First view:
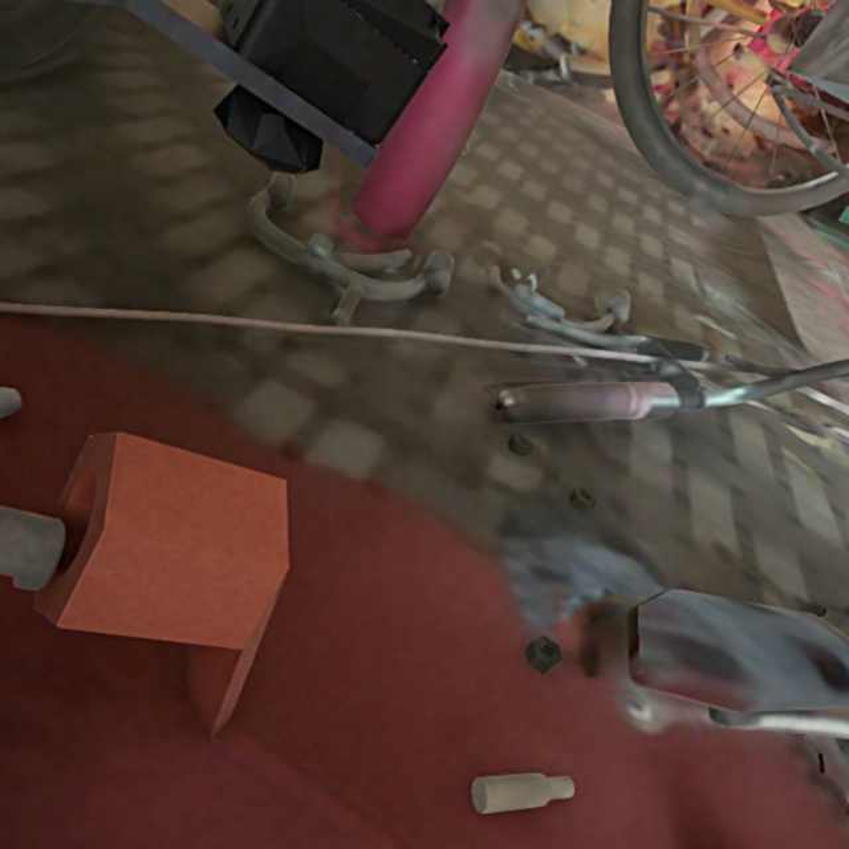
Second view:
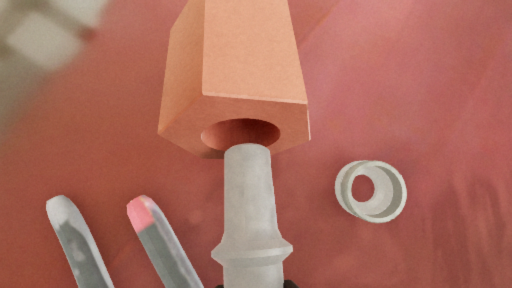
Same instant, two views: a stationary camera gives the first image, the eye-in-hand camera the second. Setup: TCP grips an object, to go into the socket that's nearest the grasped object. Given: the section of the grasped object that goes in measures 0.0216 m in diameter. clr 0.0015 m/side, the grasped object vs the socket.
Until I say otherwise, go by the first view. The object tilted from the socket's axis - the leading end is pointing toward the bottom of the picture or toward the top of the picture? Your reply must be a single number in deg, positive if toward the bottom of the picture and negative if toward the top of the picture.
1

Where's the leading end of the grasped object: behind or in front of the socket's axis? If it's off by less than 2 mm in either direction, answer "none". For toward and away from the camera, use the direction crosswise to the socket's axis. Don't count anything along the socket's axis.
behind

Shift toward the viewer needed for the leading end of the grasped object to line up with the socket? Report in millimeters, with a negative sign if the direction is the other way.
7.0

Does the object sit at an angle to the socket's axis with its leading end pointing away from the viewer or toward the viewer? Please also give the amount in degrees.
away, 1 degree
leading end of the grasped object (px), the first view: [51, 555]
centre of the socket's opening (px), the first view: [73, 522]
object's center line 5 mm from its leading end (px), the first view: [28, 550]
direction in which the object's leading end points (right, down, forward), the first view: [0.73, 0.32, 0.60]
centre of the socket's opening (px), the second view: [241, 138]
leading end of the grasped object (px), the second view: [247, 151]
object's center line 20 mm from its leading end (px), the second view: [250, 209]
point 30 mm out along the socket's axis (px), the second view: [246, 244]
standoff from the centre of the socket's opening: 0.7 mm
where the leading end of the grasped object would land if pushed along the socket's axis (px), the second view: [247, 149]
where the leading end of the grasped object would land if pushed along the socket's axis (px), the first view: [55, 556]

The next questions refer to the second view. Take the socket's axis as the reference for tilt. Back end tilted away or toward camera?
toward

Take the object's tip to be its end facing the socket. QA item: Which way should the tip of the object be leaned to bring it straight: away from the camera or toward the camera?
The tip should be leaned 2° toward the camera.

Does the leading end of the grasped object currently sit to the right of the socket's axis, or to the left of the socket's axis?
right
